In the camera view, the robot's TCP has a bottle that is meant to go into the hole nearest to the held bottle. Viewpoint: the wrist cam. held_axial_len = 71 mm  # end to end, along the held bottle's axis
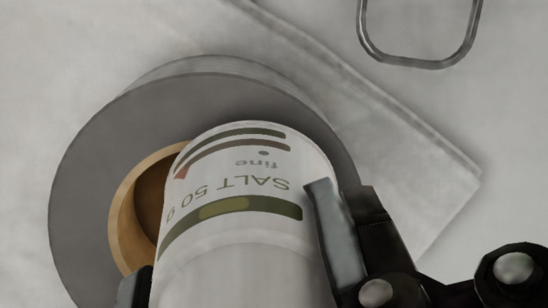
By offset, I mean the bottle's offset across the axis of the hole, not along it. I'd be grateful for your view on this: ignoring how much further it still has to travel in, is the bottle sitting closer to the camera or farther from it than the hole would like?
closer
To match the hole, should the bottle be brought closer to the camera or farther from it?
Farther
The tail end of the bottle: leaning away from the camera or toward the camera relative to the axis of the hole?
away
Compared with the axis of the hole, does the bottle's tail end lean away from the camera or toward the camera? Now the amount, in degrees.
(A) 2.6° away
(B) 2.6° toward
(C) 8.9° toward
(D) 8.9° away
D
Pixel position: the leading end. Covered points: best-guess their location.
(251, 195)
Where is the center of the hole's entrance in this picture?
(209, 231)
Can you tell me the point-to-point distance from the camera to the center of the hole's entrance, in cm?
17.6 cm
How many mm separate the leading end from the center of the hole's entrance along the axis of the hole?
4.7 mm
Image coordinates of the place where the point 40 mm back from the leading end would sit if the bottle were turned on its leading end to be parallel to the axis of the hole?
(255, 257)
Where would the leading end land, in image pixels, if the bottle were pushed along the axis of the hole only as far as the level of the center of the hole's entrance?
(251, 190)
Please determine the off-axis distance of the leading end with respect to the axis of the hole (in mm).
16.8 mm
